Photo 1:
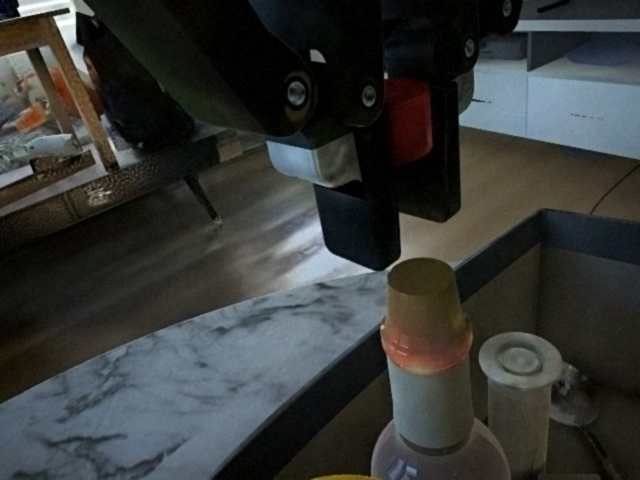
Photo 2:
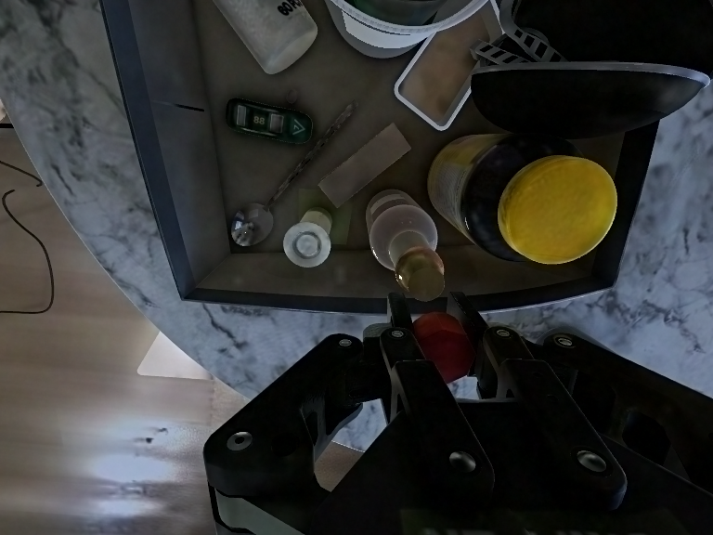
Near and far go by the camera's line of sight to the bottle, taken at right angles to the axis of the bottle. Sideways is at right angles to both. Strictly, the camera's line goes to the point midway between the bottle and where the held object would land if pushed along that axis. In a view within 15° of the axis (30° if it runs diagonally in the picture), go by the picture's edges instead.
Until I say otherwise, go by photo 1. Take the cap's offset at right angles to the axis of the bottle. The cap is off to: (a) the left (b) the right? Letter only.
a
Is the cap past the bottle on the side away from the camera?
Yes
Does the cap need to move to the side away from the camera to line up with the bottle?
No
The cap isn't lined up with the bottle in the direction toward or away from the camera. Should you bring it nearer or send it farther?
Nearer
